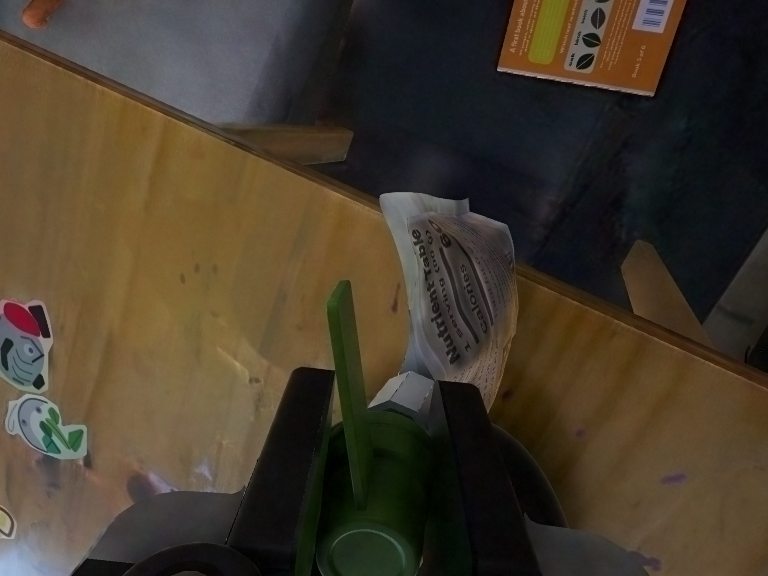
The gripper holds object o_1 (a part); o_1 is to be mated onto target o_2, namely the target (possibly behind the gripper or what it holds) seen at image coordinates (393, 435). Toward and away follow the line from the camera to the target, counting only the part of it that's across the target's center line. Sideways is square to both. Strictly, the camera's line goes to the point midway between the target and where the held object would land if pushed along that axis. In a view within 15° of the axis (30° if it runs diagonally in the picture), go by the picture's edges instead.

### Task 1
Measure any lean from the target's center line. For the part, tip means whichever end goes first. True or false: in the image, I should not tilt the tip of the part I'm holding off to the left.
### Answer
True
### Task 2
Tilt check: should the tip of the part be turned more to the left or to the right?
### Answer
right
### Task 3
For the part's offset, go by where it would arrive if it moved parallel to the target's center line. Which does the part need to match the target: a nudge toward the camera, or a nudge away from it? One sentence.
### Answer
It needs a nudge toward the camera.
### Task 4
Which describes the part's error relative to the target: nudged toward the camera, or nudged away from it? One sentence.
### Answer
It's nudged away from the camera.
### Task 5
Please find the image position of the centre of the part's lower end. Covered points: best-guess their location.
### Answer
[380, 459]
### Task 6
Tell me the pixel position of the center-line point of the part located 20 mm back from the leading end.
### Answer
[364, 561]
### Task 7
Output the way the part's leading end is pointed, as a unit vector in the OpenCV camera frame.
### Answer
[0.09, -0.29, 0.95]
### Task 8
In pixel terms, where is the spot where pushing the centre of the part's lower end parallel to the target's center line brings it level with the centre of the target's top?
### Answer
[389, 446]
